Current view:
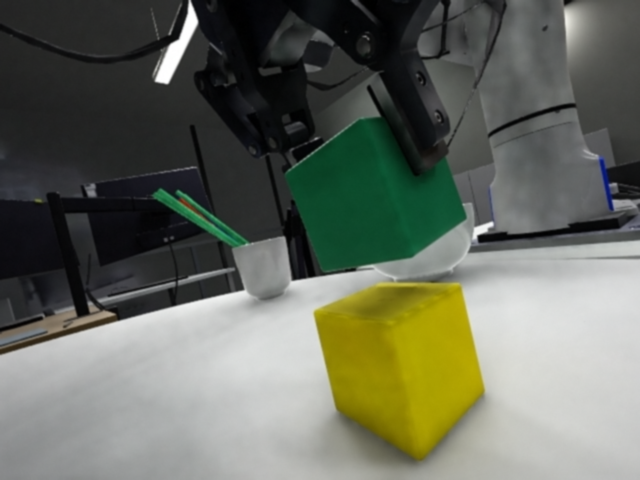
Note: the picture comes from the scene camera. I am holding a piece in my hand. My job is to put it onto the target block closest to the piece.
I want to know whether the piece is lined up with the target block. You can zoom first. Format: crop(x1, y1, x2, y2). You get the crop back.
crop(220, 70, 560, 410)
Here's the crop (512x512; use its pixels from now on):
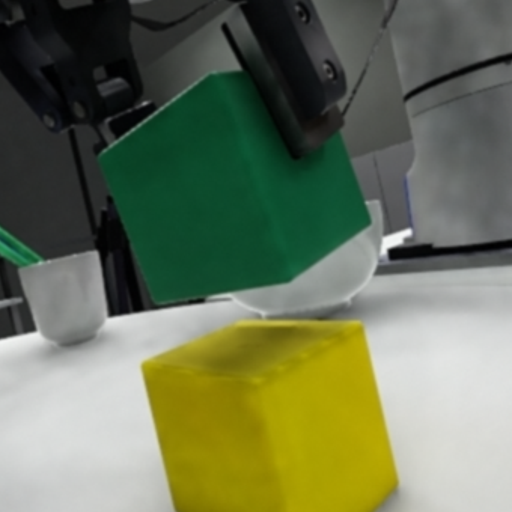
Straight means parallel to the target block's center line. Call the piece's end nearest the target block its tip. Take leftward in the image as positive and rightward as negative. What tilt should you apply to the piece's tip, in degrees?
7°
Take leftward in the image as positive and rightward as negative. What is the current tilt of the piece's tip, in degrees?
-7°
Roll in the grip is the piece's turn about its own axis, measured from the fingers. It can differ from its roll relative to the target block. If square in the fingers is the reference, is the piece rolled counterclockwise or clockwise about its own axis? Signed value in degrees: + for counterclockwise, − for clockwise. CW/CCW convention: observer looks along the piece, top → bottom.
+1
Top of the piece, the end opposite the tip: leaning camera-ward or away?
Camera-ward
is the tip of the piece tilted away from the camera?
yes
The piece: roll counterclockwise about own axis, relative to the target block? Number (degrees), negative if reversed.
+5
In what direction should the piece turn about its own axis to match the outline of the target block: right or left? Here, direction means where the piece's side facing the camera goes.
Left
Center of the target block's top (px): (245, 341)
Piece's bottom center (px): (261, 267)
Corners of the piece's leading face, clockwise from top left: (152, 307), (243, 256), (375, 224), (291, 285)
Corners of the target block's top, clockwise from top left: (137, 361), (241, 318), (364, 319), (253, 380)
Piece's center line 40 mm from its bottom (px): (214, 141)
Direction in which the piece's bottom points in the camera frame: [0.36, 0.93, 0.05]
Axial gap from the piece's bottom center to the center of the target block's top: 21 mm
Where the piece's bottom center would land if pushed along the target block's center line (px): (276, 335)
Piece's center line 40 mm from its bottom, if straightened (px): (231, 137)
